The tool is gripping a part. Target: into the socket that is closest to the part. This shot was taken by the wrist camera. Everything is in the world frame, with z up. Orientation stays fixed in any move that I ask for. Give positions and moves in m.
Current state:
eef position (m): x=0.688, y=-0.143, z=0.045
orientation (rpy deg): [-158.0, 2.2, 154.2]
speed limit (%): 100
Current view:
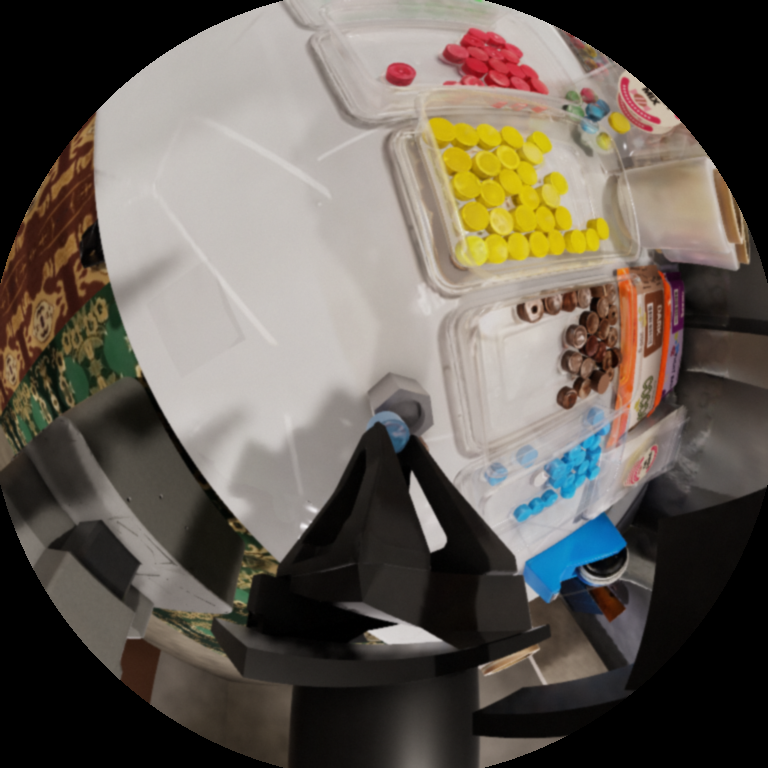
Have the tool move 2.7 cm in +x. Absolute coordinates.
x=0.715, y=-0.143, z=0.045
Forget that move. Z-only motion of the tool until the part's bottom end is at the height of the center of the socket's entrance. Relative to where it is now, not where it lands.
x=0.000, y=0.000, z=-0.010
